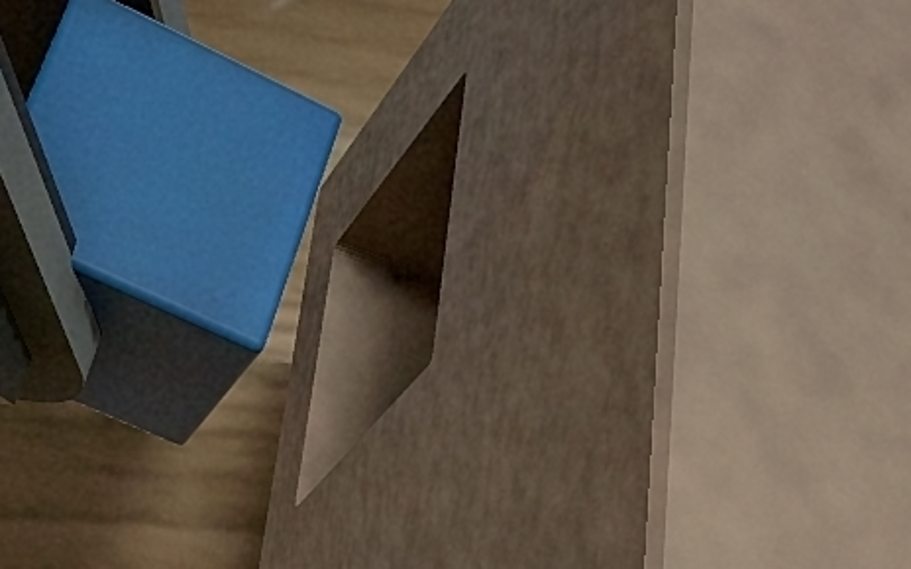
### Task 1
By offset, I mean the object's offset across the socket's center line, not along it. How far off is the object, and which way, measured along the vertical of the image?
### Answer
2.7 mm toward the bottom
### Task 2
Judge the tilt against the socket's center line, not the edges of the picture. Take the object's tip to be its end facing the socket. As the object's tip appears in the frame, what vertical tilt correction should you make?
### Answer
Tip tilted up
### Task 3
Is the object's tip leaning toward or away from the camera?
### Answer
It's leaning toward the camera.
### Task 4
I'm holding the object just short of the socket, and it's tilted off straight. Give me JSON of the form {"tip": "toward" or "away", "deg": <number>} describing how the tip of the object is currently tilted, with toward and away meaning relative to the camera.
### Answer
{"tip": "toward", "deg": 5}
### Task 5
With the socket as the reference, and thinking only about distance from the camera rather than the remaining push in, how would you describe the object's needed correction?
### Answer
Closer to the camera
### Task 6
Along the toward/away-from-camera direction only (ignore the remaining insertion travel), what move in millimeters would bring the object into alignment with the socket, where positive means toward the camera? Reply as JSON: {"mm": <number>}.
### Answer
{"mm": 12.1}
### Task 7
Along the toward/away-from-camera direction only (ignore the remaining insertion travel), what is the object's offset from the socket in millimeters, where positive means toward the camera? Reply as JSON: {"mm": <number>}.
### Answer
{"mm": -12.1}
